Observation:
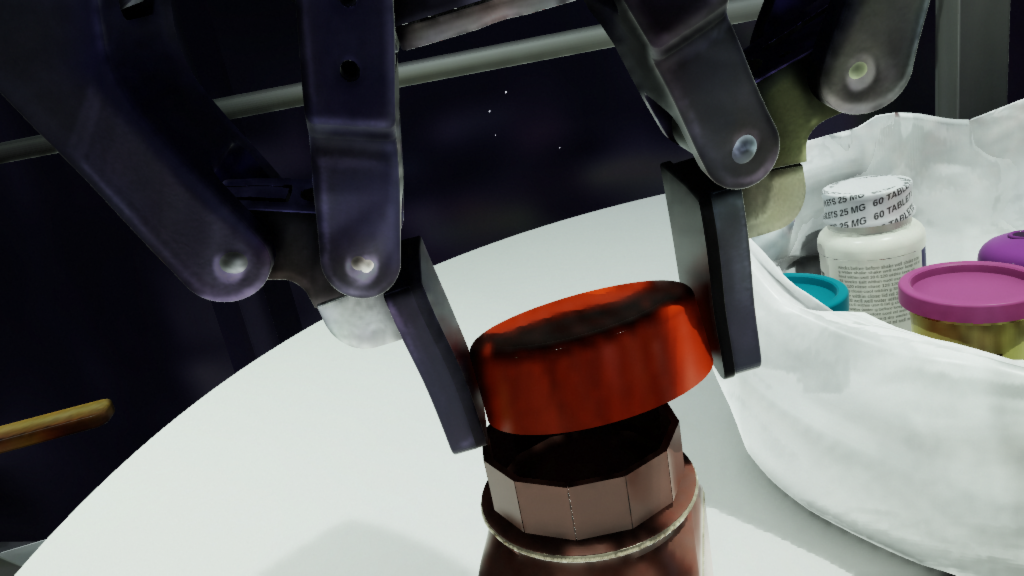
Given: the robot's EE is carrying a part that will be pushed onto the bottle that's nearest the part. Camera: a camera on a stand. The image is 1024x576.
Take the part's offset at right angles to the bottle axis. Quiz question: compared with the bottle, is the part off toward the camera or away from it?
Away from it

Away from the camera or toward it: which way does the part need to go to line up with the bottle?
toward

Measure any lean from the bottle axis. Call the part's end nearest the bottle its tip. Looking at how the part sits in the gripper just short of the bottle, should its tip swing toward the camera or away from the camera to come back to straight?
Its tip should swing 9° away from the camera.

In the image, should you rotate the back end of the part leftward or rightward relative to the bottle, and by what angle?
Rightward, 6°

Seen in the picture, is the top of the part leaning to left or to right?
left

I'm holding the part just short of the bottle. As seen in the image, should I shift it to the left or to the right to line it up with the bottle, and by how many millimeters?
To the left, 5.2 mm

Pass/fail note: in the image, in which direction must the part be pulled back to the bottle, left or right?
Left
